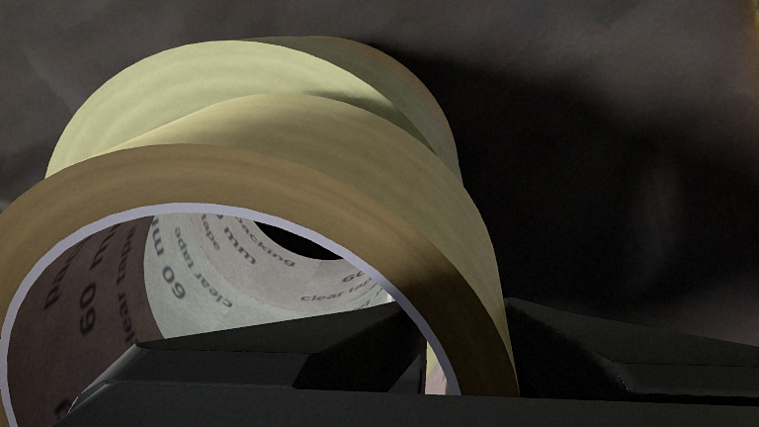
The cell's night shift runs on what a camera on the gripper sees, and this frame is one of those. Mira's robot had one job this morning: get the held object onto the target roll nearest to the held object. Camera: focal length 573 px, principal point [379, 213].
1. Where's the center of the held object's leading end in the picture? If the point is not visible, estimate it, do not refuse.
[295, 295]

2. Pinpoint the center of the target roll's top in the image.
[248, 270]

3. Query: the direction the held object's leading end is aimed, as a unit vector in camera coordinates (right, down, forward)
[0.12, -0.35, 0.93]

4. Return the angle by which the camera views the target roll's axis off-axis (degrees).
30°

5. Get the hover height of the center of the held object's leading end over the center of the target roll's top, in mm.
7.7 mm

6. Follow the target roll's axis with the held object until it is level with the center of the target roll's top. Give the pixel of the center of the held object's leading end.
[303, 281]

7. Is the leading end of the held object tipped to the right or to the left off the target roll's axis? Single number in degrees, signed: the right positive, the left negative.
0

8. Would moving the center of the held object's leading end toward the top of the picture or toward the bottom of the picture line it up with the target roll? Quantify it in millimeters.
up, 2.4 mm

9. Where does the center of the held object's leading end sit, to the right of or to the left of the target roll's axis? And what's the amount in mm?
right, 14.1 mm

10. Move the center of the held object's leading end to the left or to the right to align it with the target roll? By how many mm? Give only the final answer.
left, 14.1 mm

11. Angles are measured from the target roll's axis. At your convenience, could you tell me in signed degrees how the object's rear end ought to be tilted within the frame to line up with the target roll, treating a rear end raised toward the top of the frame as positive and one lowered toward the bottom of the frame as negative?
+2°

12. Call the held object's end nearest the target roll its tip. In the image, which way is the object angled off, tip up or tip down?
Tip up
